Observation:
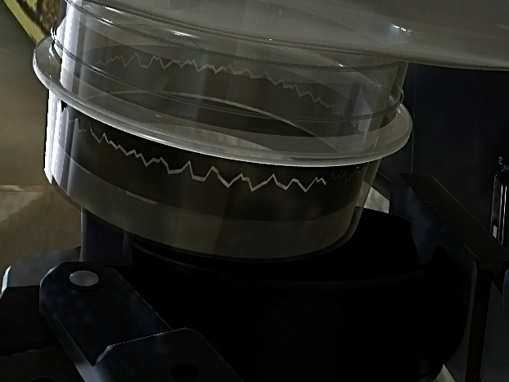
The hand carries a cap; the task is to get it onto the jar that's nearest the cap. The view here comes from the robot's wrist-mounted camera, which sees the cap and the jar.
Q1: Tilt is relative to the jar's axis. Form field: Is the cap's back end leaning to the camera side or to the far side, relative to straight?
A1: The back end leans 11° to the camera side.
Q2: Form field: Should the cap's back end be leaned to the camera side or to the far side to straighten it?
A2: The back end should be leaned 11° to the far side.
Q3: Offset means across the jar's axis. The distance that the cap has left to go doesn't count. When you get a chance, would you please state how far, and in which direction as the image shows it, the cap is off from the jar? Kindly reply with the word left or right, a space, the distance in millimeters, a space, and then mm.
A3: right 14 mm
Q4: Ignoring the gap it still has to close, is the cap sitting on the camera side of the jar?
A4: No
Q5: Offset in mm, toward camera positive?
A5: -13 mm
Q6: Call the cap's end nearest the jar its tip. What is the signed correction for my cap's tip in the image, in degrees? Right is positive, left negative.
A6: 11°
